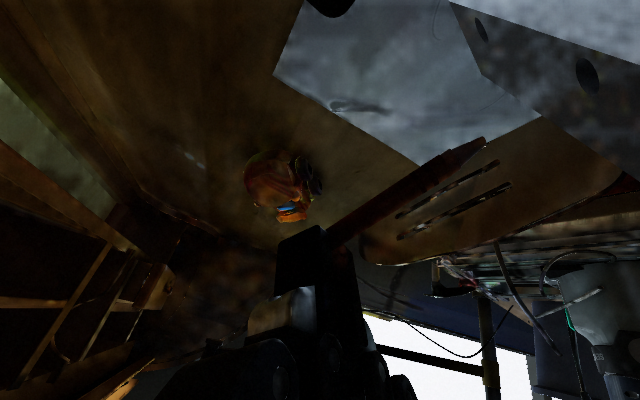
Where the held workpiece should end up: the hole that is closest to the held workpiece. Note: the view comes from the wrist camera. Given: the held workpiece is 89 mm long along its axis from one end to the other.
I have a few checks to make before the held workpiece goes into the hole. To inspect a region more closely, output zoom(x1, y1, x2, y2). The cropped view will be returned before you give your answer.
zoom(290, 0, 640, 350)
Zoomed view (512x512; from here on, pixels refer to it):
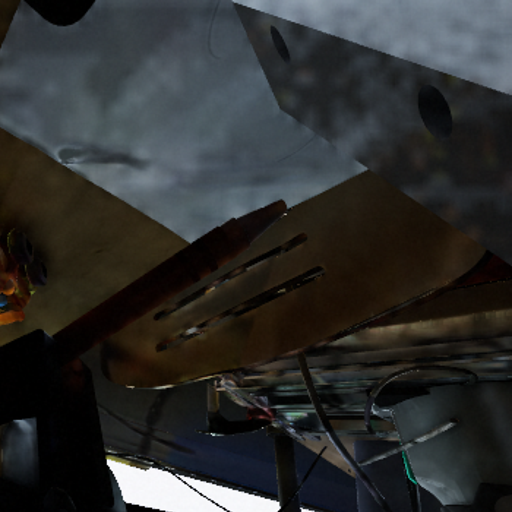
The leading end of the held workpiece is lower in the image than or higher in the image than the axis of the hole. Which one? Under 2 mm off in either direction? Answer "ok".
ok
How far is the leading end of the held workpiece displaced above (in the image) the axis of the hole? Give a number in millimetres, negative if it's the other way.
0.1
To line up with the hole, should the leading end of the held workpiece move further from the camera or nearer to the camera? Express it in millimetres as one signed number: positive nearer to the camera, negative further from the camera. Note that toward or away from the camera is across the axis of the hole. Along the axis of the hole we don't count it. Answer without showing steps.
-0.4
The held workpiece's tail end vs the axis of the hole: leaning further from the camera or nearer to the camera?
Nearer
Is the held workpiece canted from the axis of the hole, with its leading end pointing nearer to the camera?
No
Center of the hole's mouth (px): (434, 113)
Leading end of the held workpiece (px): (284, 205)
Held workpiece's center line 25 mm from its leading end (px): (188, 266)
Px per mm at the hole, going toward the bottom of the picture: 5.2
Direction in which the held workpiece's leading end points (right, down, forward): [0.79, -0.56, -0.26]
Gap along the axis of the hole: 28.6 mm
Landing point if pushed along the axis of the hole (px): (435, 112)
